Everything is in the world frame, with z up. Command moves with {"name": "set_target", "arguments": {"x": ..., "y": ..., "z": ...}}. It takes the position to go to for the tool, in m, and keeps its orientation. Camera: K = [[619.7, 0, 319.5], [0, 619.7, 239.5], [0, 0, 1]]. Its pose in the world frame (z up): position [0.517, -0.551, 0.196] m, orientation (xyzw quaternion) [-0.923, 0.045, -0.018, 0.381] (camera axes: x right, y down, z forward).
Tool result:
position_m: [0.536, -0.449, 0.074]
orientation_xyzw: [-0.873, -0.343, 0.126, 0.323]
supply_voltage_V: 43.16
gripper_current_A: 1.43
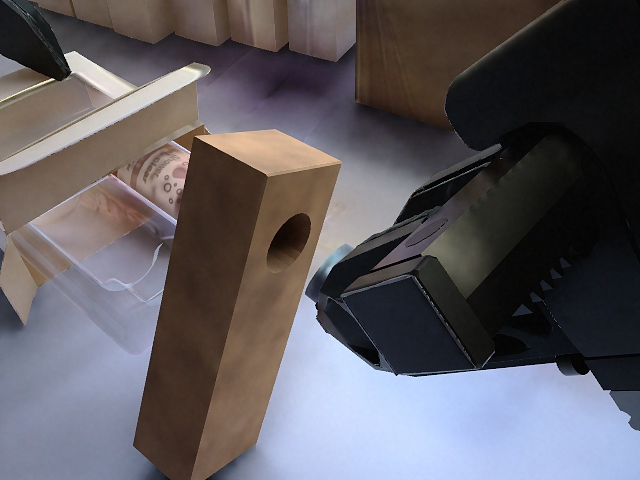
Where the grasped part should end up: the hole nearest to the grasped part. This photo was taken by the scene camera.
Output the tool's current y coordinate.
-0.449 m
